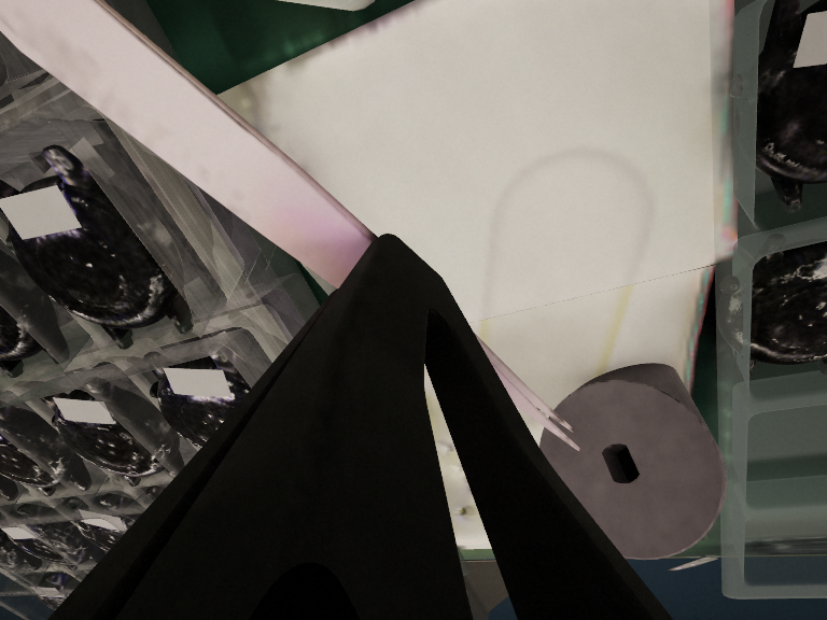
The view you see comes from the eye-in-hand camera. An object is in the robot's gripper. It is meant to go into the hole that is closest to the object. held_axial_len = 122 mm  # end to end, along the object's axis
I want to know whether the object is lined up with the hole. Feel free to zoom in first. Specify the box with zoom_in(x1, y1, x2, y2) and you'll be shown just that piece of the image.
zoom_in(520, 360, 690, 530)
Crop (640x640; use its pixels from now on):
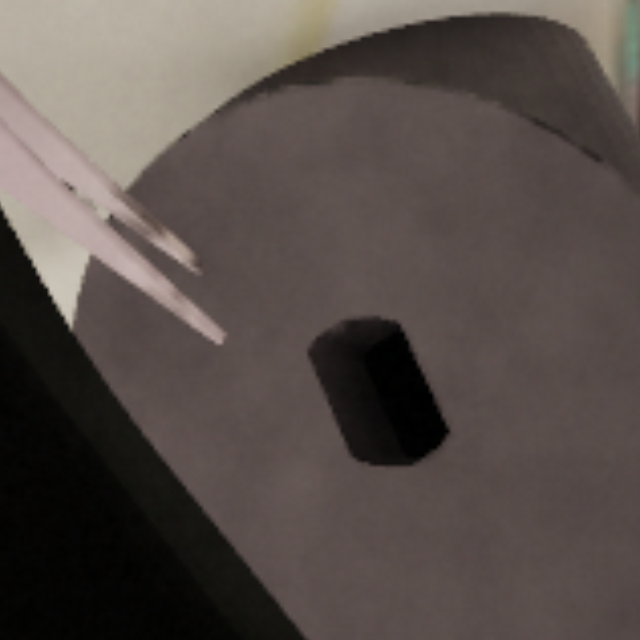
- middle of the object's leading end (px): (208, 301)
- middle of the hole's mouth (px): (376, 391)
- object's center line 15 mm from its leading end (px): (89, 205)
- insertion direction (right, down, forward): [0.59, 0.29, 0.76]
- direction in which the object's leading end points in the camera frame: [0.68, 0.54, 0.50]

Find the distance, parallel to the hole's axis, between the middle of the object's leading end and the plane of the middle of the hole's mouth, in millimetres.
Hard to tell when looking along the axis: roughly 13 to 27 mm. A look from the side would help.
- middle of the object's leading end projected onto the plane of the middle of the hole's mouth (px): (273, 314)
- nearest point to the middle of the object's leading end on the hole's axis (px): (320, 386)

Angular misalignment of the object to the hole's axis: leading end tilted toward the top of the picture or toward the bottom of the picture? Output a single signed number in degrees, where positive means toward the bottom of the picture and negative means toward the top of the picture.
+19

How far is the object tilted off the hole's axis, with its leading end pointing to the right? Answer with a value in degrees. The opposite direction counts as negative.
+9

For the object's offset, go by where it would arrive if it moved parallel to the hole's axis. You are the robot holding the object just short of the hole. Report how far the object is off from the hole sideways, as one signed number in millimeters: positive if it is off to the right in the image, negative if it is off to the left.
-6.1 mm

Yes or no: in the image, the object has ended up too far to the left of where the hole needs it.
Yes

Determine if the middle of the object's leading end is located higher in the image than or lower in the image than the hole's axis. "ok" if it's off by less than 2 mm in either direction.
higher

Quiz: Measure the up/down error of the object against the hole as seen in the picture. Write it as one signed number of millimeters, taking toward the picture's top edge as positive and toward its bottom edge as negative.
+5.4 mm
